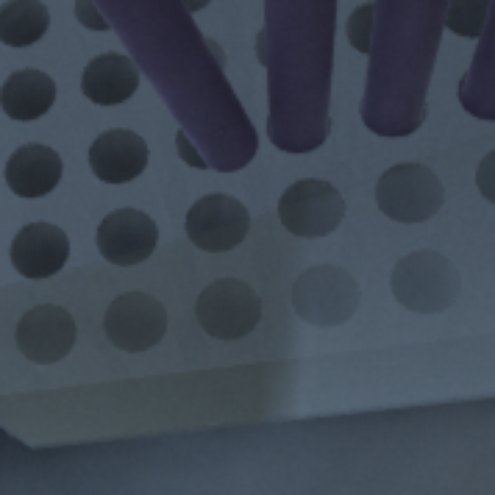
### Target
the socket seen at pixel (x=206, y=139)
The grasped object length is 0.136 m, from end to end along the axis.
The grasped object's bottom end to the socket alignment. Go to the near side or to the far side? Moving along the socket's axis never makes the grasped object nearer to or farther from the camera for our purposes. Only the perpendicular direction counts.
Far side

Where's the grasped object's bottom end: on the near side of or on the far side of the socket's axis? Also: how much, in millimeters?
4.0 mm to the near side

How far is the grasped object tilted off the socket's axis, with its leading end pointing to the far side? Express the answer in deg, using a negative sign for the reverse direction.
-1.9

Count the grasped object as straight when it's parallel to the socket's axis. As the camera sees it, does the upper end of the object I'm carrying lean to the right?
No

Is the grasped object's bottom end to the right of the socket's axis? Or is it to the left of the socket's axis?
Right

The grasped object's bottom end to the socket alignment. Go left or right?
Left
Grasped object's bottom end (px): (232, 149)
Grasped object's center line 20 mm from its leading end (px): (192, 86)
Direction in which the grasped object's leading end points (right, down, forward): [0.44, 0.25, 0.86]
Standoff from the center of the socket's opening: 3.3 mm
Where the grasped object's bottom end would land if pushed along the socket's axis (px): (233, 159)
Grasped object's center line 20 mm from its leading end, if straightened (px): (223, 83)
